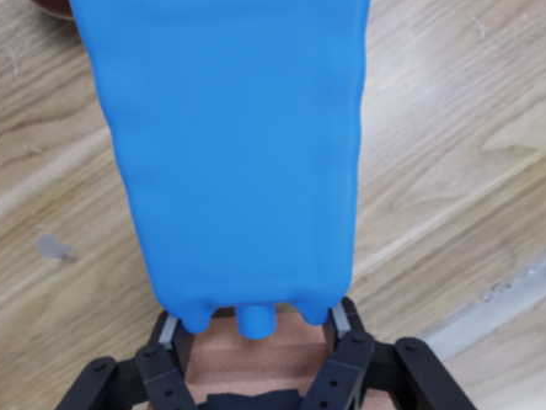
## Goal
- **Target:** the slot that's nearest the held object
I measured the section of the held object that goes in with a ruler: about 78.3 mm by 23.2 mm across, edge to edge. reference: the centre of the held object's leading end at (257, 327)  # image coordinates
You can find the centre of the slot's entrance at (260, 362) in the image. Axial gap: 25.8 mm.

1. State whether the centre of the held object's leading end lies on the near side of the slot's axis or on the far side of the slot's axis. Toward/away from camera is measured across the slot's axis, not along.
Near side
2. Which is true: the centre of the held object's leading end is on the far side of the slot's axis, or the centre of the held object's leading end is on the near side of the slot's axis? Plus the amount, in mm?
Near side, 1.8 mm
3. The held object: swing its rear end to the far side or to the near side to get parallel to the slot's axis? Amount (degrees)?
Near side, 1 degree
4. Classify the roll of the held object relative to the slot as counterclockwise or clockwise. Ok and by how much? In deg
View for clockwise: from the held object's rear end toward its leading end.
Clockwise, 2 degrees
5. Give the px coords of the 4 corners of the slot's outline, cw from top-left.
(190, 352), (329, 341), (339, 374), (184, 385)
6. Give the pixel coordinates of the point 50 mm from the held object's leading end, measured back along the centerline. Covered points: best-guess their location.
(247, 234)
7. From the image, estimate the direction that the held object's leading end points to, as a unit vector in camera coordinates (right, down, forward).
[0.08, 0.84, 0.53]
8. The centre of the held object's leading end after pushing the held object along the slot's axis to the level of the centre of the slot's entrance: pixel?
(260, 365)
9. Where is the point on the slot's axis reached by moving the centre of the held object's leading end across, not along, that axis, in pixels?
(257, 325)
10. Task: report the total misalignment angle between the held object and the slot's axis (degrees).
1 degree
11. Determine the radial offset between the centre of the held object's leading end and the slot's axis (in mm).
1.9 mm
